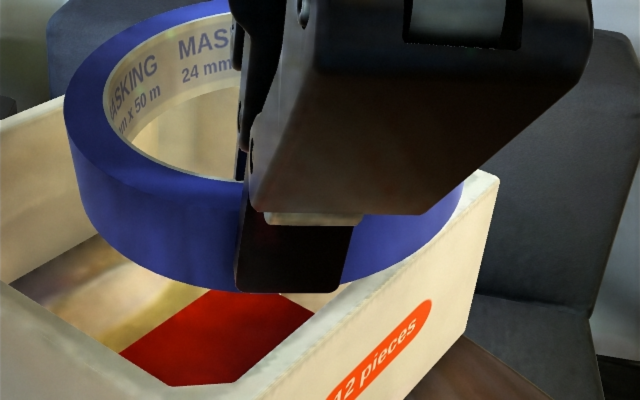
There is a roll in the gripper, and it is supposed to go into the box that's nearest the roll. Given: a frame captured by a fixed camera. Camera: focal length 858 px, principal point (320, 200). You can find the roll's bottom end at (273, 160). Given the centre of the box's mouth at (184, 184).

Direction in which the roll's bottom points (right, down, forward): [-0.01, 0.78, 0.62]
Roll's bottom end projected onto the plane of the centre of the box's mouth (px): (271, 211)
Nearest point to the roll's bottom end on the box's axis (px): (184, 133)

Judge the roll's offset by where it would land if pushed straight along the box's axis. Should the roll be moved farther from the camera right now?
Yes

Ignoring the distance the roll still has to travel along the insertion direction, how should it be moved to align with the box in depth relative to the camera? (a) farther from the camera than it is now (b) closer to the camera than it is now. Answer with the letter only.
a

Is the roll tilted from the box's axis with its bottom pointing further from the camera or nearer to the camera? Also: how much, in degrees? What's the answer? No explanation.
5 degrees further
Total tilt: 7 degrees
